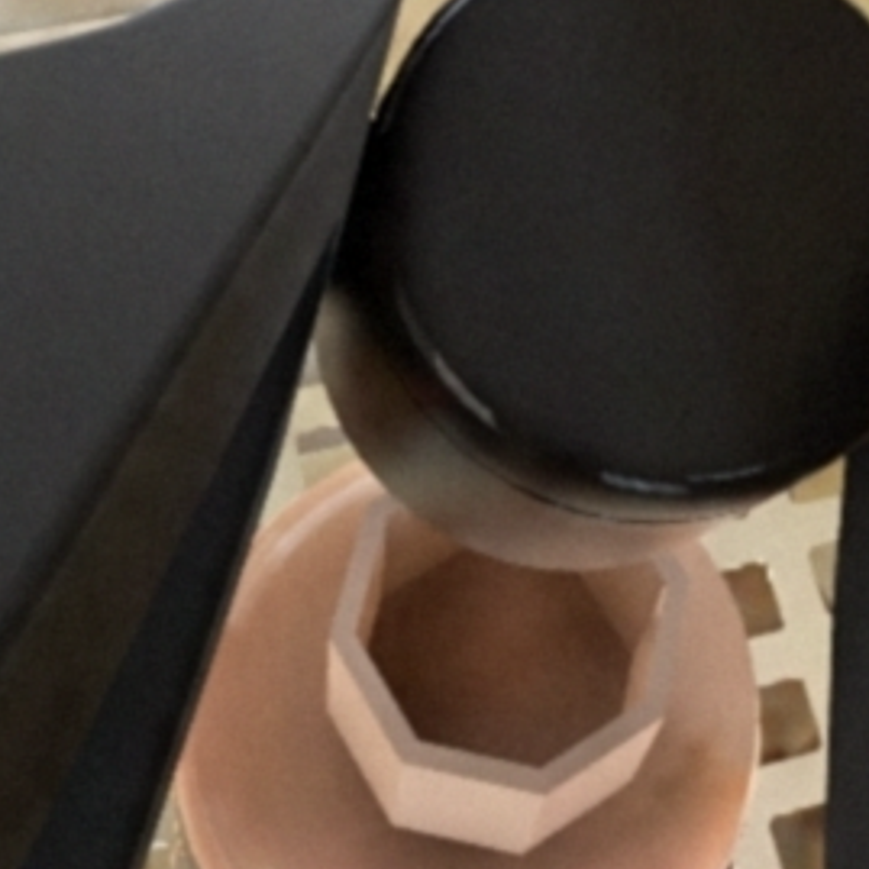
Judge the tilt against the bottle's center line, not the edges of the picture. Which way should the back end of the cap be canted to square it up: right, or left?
It should be canted left.

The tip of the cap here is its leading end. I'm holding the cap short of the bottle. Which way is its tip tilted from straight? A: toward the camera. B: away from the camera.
B

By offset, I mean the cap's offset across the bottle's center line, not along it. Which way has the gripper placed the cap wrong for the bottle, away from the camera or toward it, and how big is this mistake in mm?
Away from the camera, 7.3 mm.

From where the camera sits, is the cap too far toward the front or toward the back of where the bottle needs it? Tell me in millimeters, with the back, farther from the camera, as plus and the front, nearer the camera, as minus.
+7.3 mm

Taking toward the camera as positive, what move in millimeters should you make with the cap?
7.3 mm
